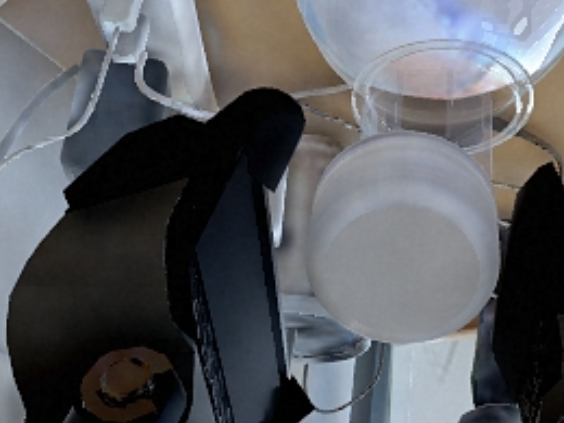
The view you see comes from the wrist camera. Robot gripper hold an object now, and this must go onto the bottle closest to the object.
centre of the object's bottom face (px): (404, 212)
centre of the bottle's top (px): (426, 172)
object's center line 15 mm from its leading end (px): (402, 264)
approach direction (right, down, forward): [0.05, -0.89, 0.46]
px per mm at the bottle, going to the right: 5.7
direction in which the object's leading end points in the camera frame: [0.04, -0.55, 0.84]
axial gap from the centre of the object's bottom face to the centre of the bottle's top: 11.6 mm
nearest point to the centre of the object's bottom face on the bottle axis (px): (424, 229)
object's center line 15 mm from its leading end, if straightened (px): (400, 296)
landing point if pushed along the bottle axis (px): (407, 153)

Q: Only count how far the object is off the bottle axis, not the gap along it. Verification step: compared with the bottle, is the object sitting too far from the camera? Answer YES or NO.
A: NO

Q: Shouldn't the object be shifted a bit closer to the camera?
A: No

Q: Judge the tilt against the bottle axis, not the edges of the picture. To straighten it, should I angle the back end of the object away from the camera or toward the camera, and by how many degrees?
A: Away from the camera, 29 degrees

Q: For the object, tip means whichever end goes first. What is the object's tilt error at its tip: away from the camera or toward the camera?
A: The tip is off by 29° away from the camera.
